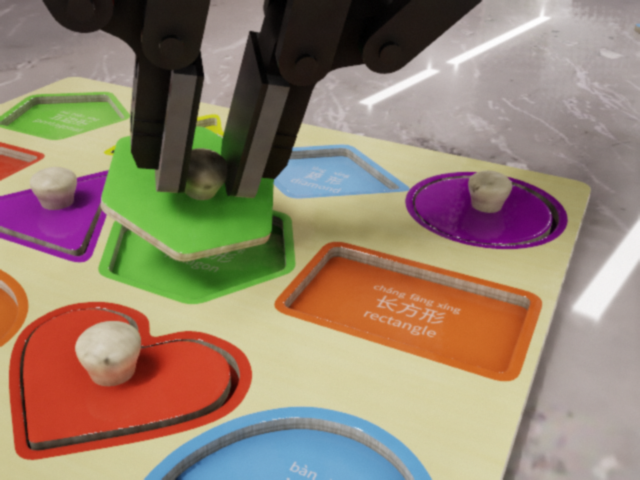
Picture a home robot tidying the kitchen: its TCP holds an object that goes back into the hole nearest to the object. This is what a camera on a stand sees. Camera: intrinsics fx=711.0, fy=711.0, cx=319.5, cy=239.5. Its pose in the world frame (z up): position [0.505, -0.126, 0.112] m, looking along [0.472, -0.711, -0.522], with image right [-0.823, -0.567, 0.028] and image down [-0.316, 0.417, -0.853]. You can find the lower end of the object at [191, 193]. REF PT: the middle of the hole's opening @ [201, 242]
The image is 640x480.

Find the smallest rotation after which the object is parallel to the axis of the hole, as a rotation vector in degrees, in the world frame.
[4, 21, 0]
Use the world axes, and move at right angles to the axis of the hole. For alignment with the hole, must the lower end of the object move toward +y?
Yes
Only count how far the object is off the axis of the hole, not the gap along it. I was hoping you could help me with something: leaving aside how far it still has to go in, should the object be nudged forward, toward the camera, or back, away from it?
forward
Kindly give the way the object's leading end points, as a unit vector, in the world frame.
[0.36, -0.07, -0.93]
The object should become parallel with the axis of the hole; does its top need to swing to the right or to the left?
Left
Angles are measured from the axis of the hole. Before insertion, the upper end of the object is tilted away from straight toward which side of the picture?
Right
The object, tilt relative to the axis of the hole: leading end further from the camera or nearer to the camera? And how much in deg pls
Further, 18°
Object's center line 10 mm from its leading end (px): [197, 167]
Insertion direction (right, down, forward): [-0.03, 0.85, 0.52]
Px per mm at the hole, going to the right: 3.6
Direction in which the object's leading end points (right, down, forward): [-0.28, 0.65, 0.71]
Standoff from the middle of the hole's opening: 13.8 mm
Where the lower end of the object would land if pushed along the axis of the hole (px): [194, 236]
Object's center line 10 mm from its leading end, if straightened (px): [189, 160]
